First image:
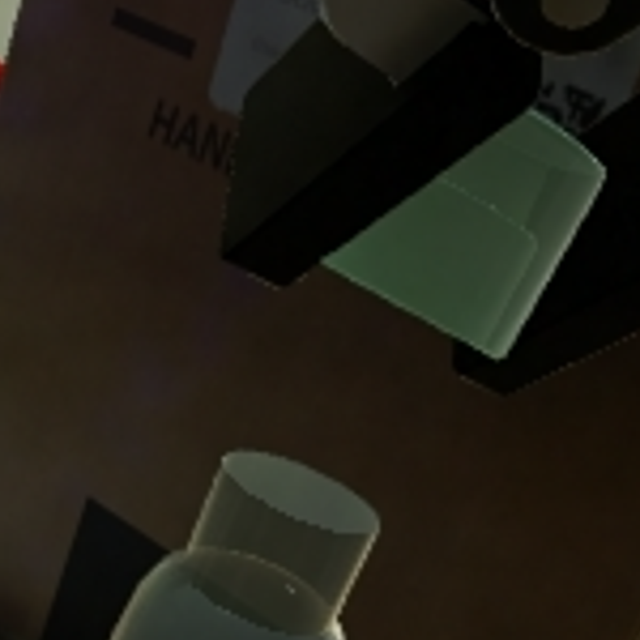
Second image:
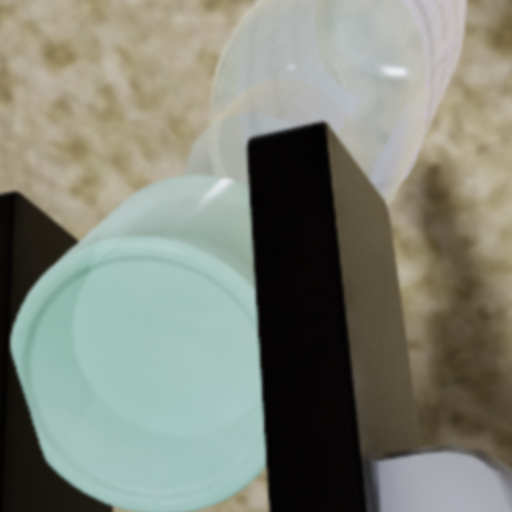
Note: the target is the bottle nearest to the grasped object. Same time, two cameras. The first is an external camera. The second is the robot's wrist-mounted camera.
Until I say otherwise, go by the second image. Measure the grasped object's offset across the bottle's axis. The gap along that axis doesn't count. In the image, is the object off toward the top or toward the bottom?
Bottom

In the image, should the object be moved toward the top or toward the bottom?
Top

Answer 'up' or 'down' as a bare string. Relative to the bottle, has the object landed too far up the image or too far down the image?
down

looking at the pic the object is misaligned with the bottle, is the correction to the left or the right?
to the left

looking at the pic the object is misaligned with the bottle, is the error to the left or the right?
to the right

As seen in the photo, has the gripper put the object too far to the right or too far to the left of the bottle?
It has put it too far to the right.

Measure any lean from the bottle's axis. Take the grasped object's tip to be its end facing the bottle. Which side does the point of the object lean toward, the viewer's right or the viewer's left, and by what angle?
The viewer's left, 5°

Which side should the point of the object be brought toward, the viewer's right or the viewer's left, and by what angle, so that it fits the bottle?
The viewer's right, 5°

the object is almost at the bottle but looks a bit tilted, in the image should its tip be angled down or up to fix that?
its tip should be angled up.
